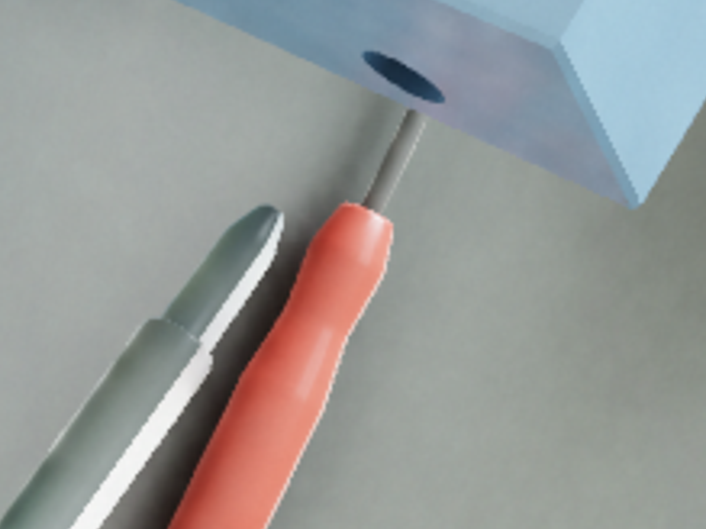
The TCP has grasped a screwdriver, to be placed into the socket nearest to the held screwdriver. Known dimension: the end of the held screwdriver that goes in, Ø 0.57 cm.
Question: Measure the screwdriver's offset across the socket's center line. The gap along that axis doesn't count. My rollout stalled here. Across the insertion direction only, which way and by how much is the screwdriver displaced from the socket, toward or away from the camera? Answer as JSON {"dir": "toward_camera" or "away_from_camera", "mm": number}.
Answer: {"dir": "away_from_camera", "mm": 7}
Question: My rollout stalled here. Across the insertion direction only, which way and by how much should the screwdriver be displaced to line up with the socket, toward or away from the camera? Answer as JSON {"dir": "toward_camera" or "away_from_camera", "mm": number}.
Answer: {"dir": "toward_camera", "mm": 7}
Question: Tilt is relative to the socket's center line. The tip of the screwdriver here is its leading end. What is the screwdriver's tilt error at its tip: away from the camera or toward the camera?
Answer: The tip is off by 18° away from the camera.
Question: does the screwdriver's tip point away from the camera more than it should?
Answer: yes
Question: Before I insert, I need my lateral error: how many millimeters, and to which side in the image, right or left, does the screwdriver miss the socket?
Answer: 3 mm, left
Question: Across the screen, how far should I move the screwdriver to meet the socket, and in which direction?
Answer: 3 mm to the right
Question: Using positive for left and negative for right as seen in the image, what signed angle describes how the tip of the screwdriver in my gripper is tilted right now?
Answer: -4°
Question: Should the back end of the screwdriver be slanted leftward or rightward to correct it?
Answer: It should be slanted rightward.
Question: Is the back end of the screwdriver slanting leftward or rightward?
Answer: It slants leftward.
